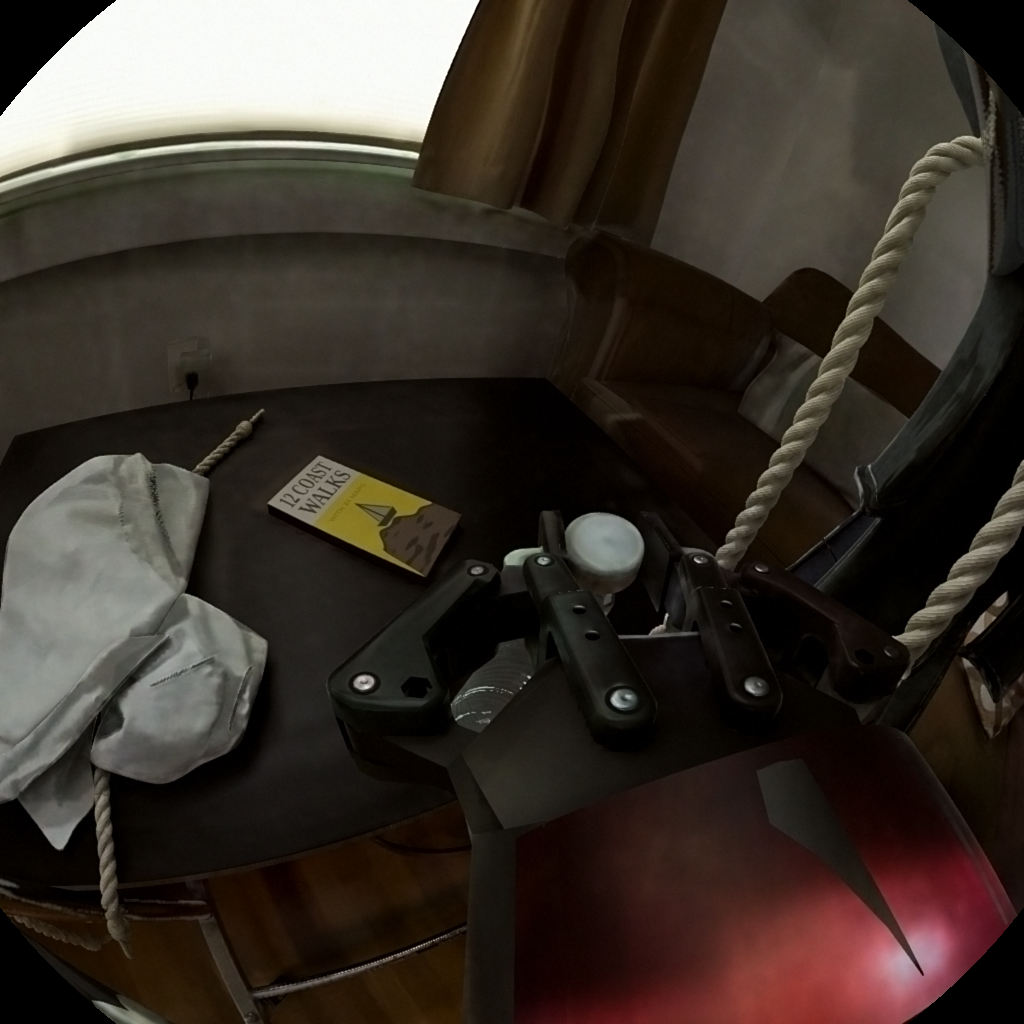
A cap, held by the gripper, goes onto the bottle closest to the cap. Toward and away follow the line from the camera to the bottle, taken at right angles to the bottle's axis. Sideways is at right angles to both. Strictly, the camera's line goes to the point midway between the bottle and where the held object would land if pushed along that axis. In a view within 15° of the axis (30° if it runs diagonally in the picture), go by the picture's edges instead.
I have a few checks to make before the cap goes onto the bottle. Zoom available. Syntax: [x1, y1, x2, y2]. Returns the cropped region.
[530, 540, 670, 680]
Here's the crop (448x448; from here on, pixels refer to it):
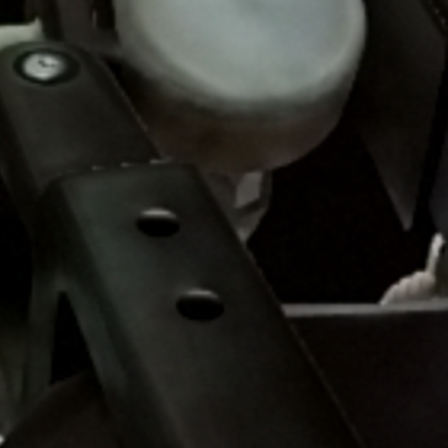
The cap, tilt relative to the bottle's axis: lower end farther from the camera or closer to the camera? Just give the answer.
farther
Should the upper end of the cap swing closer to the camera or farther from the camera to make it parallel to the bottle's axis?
farther
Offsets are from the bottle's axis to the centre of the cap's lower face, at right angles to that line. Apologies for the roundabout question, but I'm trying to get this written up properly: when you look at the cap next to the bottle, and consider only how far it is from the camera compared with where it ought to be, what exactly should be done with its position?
Move it closer to the camera
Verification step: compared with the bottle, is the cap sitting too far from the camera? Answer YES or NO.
YES
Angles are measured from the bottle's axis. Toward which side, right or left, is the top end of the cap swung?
left
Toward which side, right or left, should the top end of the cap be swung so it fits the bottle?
right
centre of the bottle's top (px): (185, 145)
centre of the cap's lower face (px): (223, 68)
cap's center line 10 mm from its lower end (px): (235, 13)
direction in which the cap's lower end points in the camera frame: [0.01, 0.69, 0.73]
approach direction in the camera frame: [-0.26, 0.72, 0.64]
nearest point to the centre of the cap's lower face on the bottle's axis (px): (214, 96)
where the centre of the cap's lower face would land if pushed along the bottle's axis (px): (194, 117)
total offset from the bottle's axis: 5 mm
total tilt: 16 degrees
